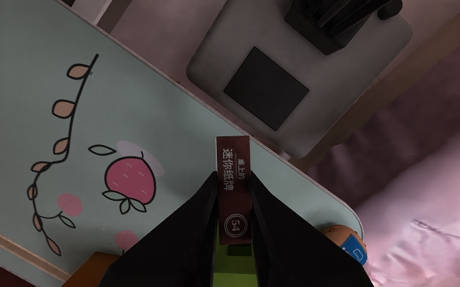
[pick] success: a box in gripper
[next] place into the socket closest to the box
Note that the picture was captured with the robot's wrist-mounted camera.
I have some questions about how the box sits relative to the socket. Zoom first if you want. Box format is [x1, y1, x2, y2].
[60, 17, 330, 287]
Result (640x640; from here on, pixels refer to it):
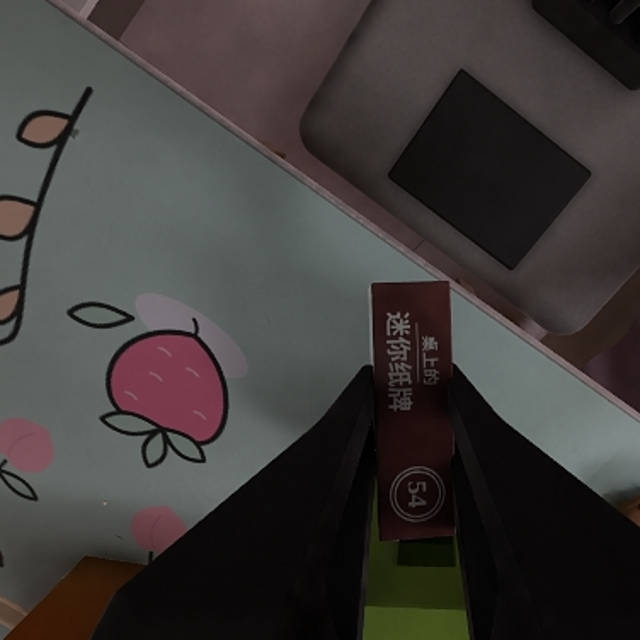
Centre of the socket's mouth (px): (421, 513)
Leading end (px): (409, 499)
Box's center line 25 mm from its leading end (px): (406, 411)
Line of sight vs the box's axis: 64°
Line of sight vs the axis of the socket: 49°
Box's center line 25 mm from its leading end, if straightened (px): (405, 420)
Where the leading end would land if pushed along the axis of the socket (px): (413, 579)

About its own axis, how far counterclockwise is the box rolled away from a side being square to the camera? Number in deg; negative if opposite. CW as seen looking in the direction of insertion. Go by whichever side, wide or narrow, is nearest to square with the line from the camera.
+6

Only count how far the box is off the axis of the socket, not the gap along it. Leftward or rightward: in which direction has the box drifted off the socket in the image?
Leftward

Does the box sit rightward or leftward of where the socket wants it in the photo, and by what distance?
Leftward, 3.6 mm

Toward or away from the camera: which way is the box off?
Toward the camera

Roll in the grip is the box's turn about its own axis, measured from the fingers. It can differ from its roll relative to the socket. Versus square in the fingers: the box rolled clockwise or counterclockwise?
Counterclockwise

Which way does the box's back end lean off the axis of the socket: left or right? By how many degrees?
1° right

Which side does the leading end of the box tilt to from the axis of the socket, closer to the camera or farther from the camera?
Closer

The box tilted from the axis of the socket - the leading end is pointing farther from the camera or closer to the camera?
Closer

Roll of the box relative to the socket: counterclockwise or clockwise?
Counterclockwise

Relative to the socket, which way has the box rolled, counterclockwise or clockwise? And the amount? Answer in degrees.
11° counterclockwise
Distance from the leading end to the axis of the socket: 27.4 mm
